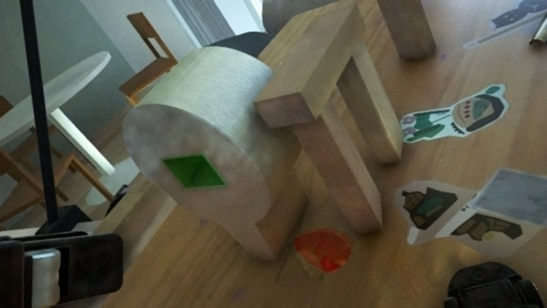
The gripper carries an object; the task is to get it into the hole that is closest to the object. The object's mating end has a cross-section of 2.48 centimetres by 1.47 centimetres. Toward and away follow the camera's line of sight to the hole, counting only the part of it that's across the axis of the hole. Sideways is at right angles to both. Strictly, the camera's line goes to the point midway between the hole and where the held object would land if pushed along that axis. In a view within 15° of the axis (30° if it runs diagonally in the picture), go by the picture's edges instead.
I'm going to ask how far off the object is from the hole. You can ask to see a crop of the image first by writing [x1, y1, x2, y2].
[0, 58, 250, 308]
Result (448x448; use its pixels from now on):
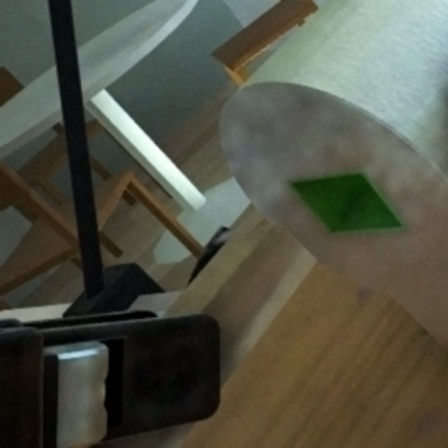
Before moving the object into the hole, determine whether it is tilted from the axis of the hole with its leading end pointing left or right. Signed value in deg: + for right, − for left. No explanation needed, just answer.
0
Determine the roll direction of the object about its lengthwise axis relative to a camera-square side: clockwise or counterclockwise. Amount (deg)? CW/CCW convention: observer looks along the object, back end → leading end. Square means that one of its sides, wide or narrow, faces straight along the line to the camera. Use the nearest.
17° clockwise
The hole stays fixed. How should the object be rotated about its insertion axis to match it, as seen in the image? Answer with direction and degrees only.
clockwise 8 degrees
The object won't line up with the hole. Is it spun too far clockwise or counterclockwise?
It's spun 8° too far counterclockwise.
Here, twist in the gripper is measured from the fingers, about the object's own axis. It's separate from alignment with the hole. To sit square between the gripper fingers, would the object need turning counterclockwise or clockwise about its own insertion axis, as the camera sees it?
Clockwise
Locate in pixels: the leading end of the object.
(274, 246)
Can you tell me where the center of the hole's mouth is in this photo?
(345, 204)
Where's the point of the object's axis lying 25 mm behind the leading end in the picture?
(211, 325)
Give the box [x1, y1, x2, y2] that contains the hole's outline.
[291, 173, 403, 231]
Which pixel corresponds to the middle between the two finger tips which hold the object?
(179, 358)
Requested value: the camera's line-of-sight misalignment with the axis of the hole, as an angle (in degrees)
61
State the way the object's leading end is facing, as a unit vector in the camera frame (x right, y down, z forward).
[0.42, -0.68, 0.60]
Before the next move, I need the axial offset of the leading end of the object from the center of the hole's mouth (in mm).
20.2
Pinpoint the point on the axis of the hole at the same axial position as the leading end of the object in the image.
(303, 261)
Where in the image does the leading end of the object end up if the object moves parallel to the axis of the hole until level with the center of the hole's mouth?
(318, 191)
